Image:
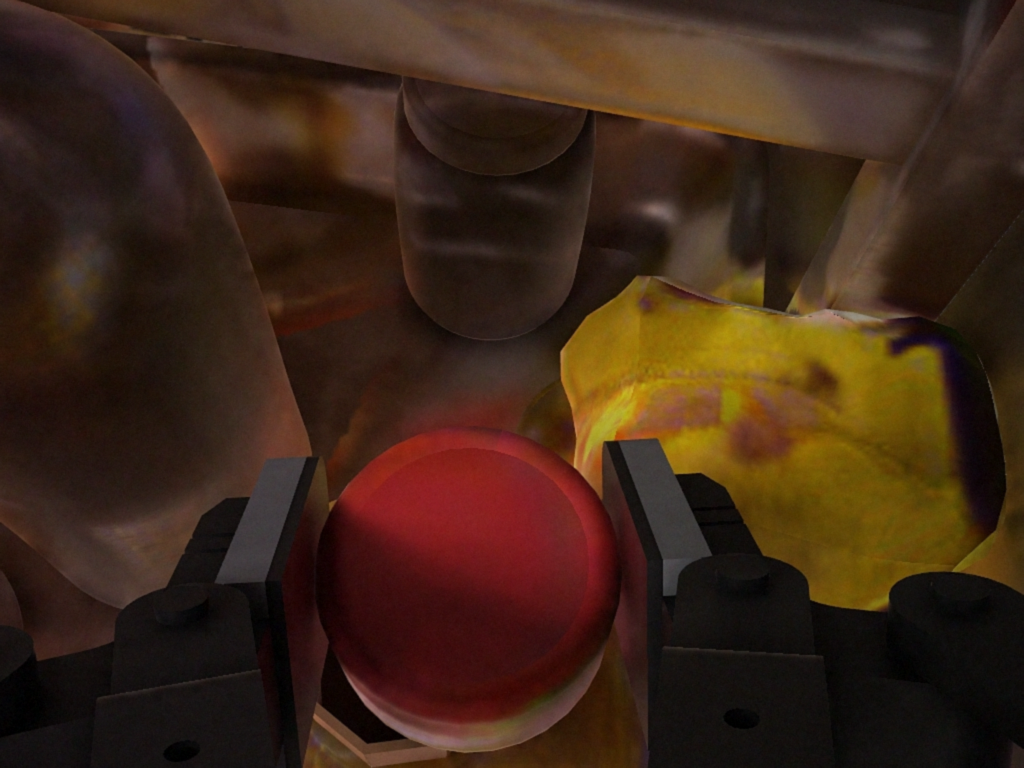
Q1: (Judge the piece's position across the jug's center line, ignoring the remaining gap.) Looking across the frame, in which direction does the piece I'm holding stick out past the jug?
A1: To the right.

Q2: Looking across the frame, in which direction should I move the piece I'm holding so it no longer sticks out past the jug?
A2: To the left.

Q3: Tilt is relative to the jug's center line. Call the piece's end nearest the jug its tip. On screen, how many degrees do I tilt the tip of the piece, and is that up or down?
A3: 2°, up

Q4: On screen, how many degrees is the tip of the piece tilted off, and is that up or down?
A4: 2°, down
